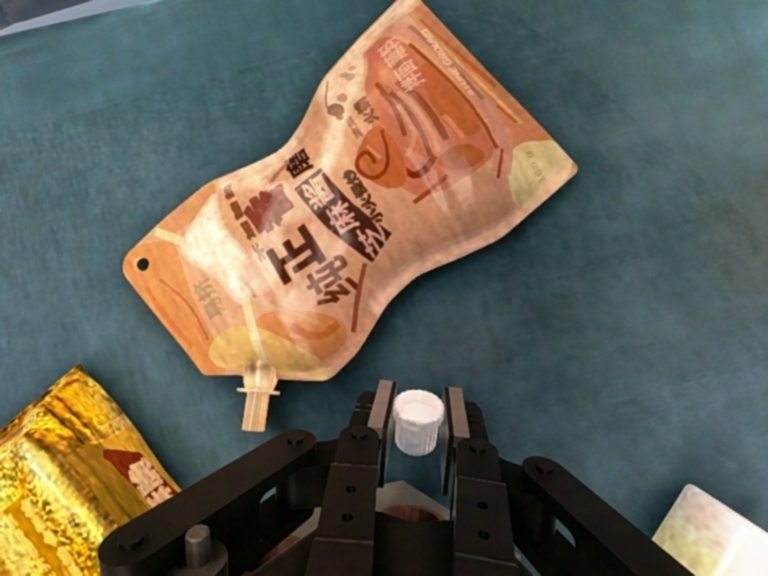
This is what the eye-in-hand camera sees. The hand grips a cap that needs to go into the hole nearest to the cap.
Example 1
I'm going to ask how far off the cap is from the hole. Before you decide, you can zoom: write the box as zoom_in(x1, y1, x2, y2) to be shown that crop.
zoom_in(280, 356, 500, 576)
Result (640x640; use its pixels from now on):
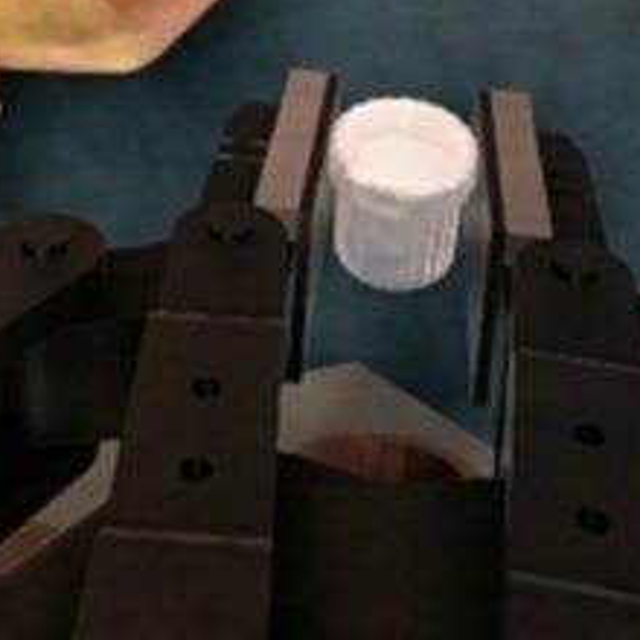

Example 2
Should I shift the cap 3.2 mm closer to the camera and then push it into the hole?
No. Tilt the cap's tail end 27 deg farther from the camera, pivoting on its leading end. Then make that move, and guide it straight in.
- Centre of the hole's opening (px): (384, 477)
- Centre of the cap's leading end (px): (393, 248)
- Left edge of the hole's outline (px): (303, 468)
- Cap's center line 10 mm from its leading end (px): (399, 189)
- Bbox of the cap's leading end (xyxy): [334, 206, 453, 293]
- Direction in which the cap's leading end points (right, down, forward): [-0.04, 0.90, 0.43]
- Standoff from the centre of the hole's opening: 28.2 mm
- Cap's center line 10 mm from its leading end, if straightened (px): (398, 172)
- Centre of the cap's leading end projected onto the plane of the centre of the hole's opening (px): (380, 465)
